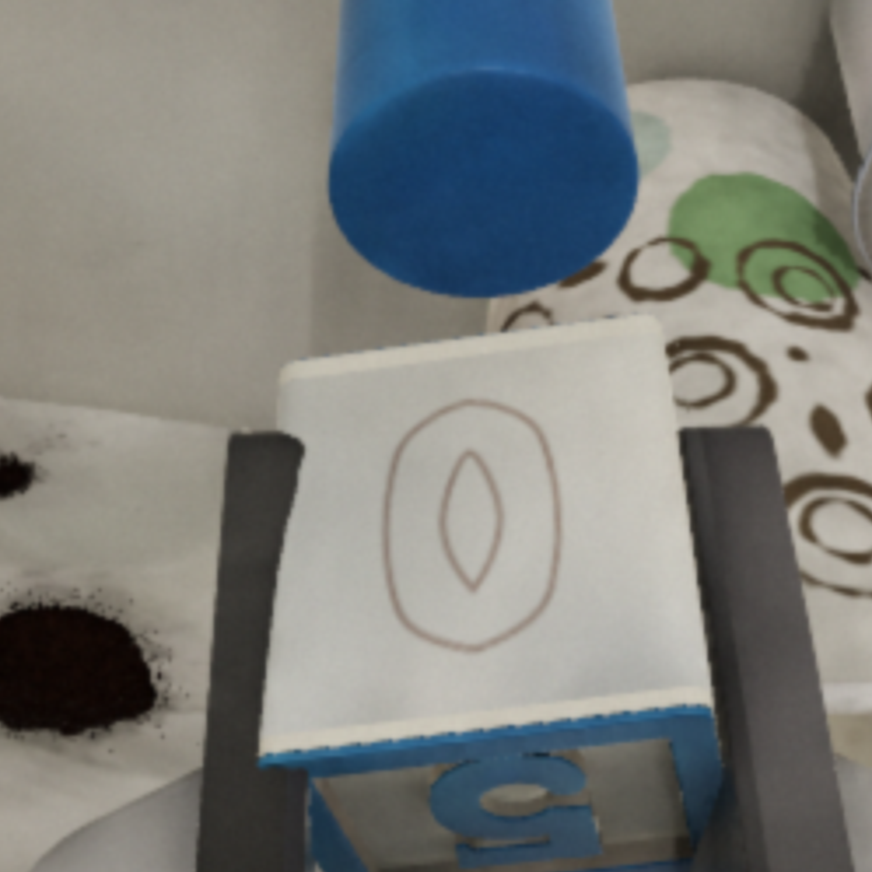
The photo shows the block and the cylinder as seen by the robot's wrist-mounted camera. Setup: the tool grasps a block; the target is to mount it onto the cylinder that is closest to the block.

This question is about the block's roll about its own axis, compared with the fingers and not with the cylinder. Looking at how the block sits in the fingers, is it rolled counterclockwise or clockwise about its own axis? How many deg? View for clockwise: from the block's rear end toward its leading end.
12 deg counterclockwise
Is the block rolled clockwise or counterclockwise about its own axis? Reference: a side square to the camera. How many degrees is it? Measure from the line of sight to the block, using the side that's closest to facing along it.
8 deg counterclockwise
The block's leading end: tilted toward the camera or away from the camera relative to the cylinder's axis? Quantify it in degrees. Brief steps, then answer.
If it were straight, the block would be seen about 51° from end-on
It's seen about 59° from end-on
Its rear end leans 59 - 51 = 8° away from the camera, so its leading end points toward the camera
Answer: 8 deg toward
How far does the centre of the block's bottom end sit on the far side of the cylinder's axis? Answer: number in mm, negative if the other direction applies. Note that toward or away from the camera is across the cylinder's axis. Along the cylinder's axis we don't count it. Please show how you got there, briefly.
Leading end at (496, 439), cylinder at (484, 190)
Gap along the axis ≈ 26.4 mm
Pushed straight on, it lands at (485, 213)
Its miss has a component of 23.1 px away from the camera
Scale that way ≈ 7.9 px/mm
Offset = 23.1 / 7.9 = 2.9 mm
Answer: 2.9
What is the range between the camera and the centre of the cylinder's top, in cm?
15.5 cm
